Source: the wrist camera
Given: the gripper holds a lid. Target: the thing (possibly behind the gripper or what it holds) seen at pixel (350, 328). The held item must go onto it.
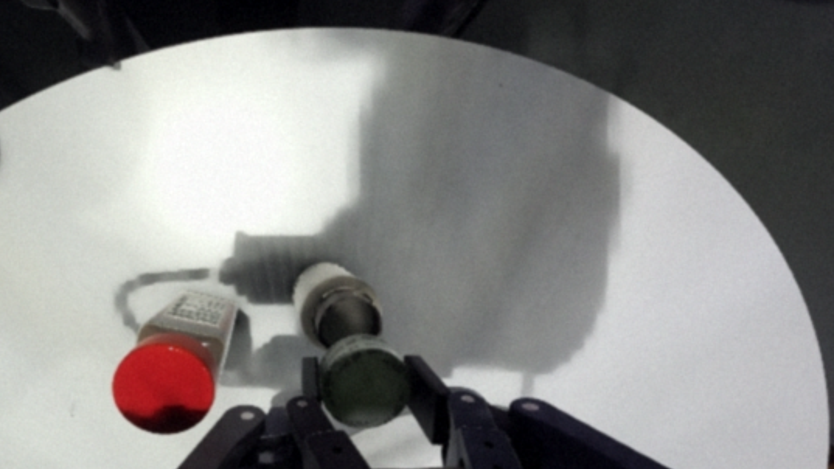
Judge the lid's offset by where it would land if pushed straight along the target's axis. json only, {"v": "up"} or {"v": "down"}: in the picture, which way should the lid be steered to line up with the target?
{"v": "up"}
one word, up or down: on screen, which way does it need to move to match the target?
up
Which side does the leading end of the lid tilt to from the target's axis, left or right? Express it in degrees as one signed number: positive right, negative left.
4
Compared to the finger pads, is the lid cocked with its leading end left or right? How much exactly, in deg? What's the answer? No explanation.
0 deg
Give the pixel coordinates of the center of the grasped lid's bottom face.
(360, 374)
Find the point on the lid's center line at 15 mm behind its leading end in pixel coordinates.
(366, 391)
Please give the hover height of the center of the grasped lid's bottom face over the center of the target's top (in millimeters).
22 mm
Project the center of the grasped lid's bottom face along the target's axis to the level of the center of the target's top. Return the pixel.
(349, 355)
